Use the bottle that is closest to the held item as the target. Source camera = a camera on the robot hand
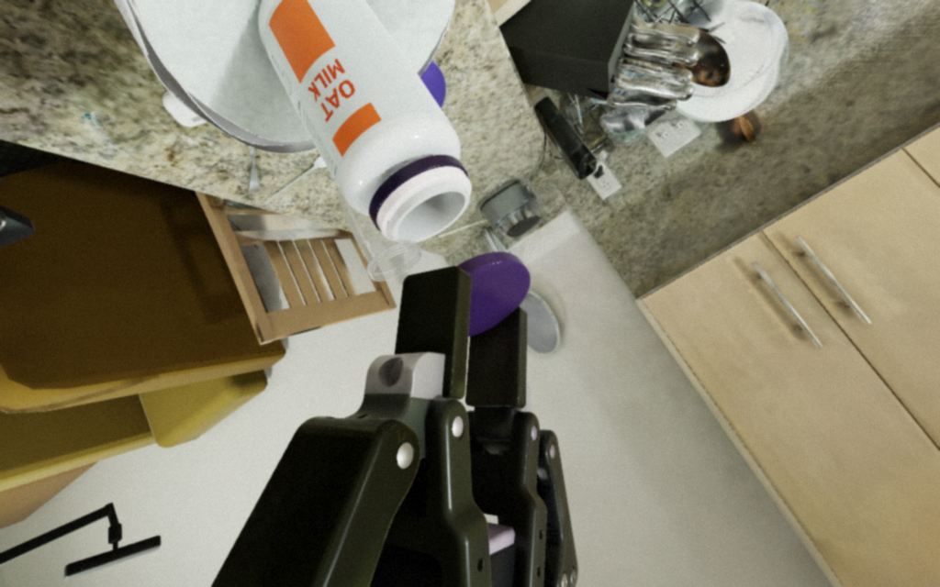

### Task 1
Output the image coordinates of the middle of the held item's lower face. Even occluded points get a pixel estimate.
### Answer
x=477, y=293

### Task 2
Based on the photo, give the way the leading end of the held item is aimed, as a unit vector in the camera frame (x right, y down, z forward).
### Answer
[-0.43, -0.71, 0.56]

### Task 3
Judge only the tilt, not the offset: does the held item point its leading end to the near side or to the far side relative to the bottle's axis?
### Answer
far side

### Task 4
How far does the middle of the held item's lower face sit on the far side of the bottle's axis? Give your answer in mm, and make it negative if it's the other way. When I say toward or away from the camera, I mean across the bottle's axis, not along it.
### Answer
0.2

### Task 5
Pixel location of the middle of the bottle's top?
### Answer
x=432, y=217

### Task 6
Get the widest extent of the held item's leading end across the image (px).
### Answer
109 px

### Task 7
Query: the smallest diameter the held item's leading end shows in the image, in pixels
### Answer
61 px

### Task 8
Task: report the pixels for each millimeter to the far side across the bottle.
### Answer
1.1

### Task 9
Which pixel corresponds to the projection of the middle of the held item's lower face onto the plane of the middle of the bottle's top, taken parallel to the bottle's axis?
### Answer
x=432, y=218

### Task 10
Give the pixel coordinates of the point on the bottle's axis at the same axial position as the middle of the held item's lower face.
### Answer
x=477, y=292

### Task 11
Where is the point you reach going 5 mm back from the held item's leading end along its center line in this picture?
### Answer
x=483, y=303

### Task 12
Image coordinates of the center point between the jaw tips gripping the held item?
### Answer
x=469, y=291

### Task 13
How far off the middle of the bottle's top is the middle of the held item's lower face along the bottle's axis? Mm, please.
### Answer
32.7 mm
